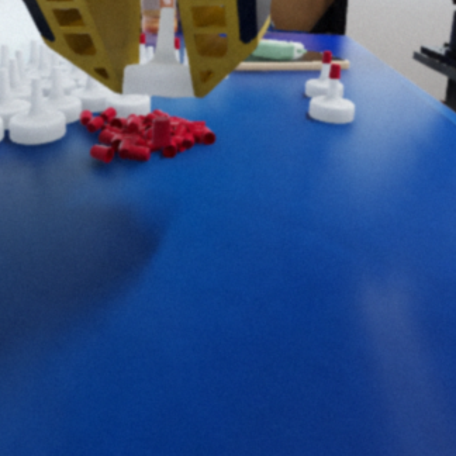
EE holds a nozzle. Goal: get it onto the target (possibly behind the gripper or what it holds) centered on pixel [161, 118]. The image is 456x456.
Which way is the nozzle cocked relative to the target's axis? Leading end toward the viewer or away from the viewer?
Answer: toward
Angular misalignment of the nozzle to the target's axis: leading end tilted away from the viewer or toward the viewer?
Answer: toward
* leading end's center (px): [162, 95]
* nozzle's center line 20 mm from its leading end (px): [165, 46]
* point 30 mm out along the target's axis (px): [163, 47]
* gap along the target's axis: 10.6 mm
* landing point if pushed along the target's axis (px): [162, 120]
